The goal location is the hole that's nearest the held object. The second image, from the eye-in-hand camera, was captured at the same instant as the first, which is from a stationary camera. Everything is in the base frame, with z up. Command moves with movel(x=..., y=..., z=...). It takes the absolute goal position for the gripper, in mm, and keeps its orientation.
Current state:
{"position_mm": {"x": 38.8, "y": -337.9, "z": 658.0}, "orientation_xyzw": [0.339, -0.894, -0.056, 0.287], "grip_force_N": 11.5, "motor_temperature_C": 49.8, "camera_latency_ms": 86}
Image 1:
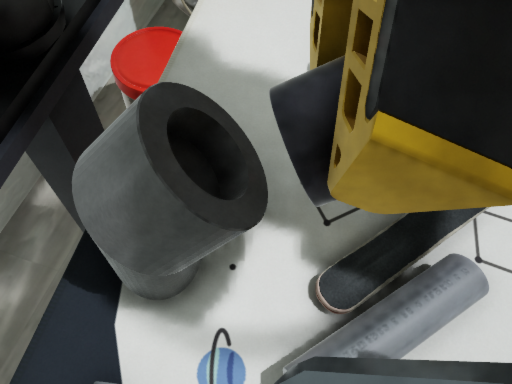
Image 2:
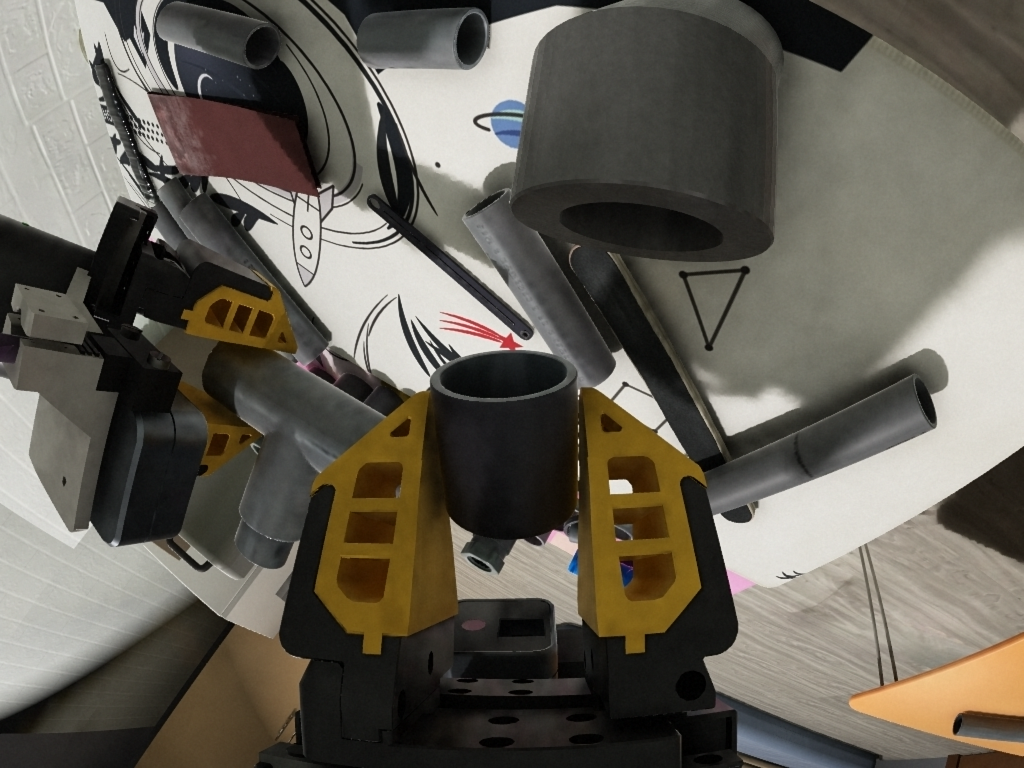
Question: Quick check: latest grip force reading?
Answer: 11.5 N
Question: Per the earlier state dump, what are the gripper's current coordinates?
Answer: {"x": 38.8, "y": -337.9, "z": 658.0}
